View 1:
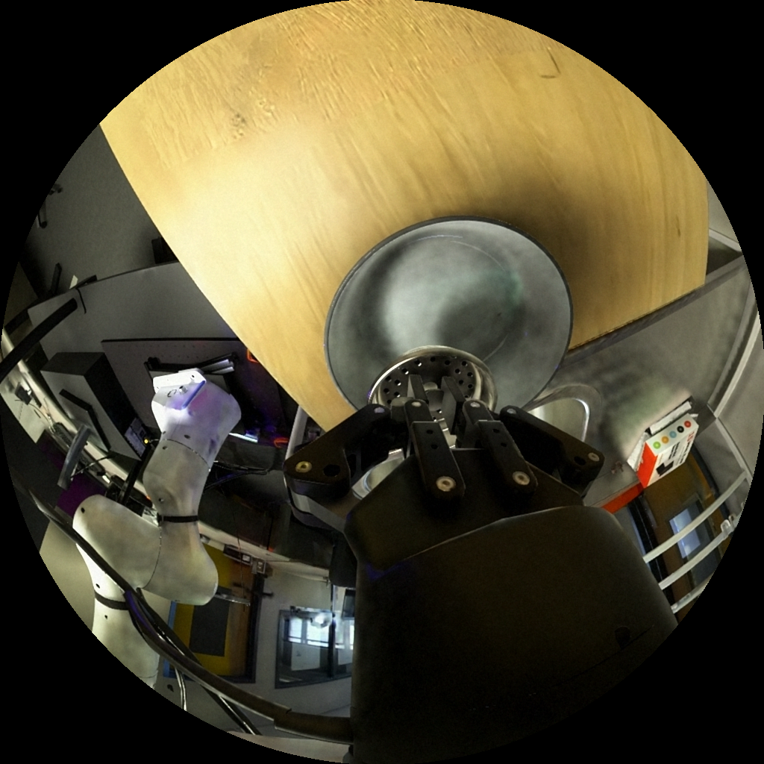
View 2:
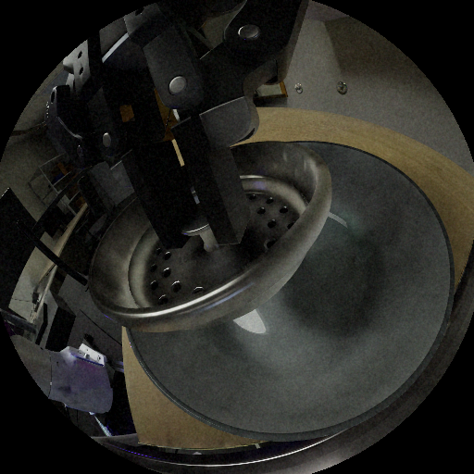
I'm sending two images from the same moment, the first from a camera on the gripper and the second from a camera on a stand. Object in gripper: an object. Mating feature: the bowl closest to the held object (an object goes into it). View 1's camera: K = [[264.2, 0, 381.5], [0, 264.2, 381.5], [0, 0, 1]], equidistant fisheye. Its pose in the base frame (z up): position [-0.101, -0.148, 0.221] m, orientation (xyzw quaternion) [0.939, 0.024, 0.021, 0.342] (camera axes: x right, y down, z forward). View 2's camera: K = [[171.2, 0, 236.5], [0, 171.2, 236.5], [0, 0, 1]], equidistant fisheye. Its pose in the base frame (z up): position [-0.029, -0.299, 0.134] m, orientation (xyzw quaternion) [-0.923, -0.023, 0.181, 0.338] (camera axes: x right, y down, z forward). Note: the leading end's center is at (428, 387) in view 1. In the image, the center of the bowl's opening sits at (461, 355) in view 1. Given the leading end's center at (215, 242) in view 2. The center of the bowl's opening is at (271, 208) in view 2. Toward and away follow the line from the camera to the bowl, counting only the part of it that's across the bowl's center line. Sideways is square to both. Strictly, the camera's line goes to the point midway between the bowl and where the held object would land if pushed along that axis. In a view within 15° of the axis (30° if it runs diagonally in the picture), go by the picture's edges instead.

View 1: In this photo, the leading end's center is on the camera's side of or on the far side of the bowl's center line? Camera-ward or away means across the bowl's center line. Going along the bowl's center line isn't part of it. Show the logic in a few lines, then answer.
View 1: leading end at (428, 387), bowl at (461, 355)
View 2: leading end at (215, 242), bowl at (271, 208)
Let g be the gap along the axis, d the offset away from view 1's camera, and s the offset to the right in view 1
s ≈ -27.7 mm
In view 1 it looks 10.7 mm out along the axis: 0.62 g + 0.78 d + 0.1 s = 10.7
In view 2 it looks -7.3 mm out along the axis: 0.77 g - 0.62 d + 0.18 s = -7.3
Solving: g = 6.6 mm, d = 12.0 mm
=> far side
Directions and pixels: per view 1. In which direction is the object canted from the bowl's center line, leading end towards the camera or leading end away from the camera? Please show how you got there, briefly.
Leading end at (428, 387)
20 mm back along its center line: (433, 406)
If it were straight, that would be at (433, 408)
The difference has a component of 2.0 px towards the camera
At about 1.11 px/mm, that's 2.0 / 1.11 = 1.8 mm
Its back end leans asin(1.8 / 20) = 5° that way, so its leading end points away from the camera
=> away
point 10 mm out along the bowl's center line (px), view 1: (465, 364)
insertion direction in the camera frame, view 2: [0.32, 0.63, 0.71]
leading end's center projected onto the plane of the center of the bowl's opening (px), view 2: (221, 252)
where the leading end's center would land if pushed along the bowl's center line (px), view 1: (427, 381)
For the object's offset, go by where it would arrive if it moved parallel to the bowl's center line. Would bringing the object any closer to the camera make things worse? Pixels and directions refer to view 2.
Yes
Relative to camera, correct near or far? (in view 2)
Far
